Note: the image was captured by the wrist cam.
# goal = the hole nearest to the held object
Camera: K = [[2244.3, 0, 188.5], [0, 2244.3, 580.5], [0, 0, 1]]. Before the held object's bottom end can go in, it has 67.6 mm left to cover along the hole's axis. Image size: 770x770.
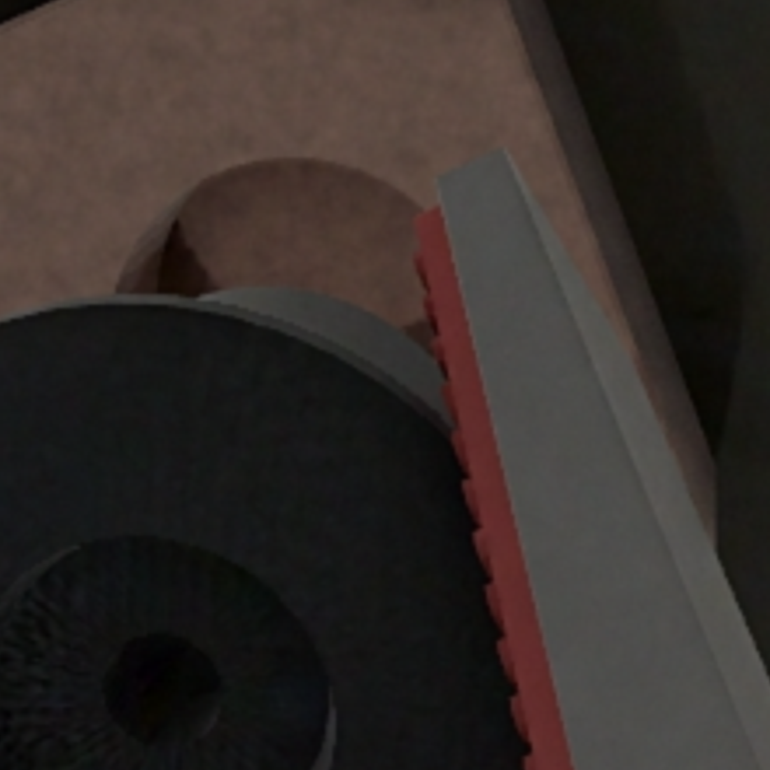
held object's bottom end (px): x=272, y=504
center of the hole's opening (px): x=294, y=350
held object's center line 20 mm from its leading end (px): x=224, y=585
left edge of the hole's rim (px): x=108, y=340
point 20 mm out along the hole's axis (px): x=261, y=397
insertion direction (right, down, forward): [0.22, -0.33, 0.92]
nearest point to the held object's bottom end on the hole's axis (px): x=155, y=543
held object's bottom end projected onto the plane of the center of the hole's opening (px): x=384, y=319
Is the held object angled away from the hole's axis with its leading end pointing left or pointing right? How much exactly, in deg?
0°
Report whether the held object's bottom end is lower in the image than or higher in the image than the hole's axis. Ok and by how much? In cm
higher, 0.41 cm
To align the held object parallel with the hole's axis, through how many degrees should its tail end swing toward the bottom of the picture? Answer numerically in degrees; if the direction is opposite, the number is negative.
0
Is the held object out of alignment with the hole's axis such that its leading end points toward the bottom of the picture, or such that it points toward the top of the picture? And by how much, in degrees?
0°
